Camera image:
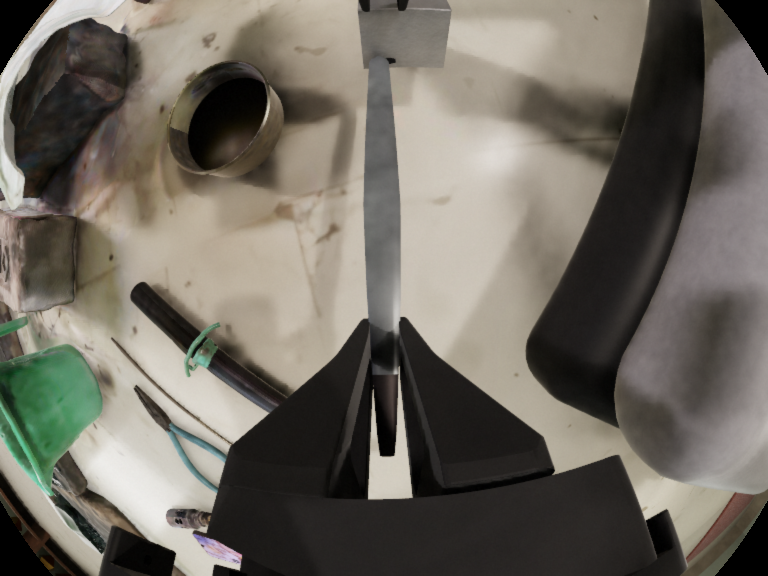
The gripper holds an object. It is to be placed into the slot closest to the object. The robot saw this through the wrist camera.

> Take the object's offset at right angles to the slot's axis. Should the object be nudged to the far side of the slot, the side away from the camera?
Yes
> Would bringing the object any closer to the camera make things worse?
Yes
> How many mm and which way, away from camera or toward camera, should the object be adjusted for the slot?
2.9 mm away from the camera.
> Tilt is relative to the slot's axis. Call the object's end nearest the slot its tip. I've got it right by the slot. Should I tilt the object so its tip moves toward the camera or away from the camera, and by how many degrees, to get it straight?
Tip away from the camera, 2°
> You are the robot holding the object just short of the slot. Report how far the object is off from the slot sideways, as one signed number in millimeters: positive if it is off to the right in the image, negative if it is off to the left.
-3.6 mm
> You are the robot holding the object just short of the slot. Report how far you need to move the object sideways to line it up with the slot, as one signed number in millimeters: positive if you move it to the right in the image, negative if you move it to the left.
+3.6 mm
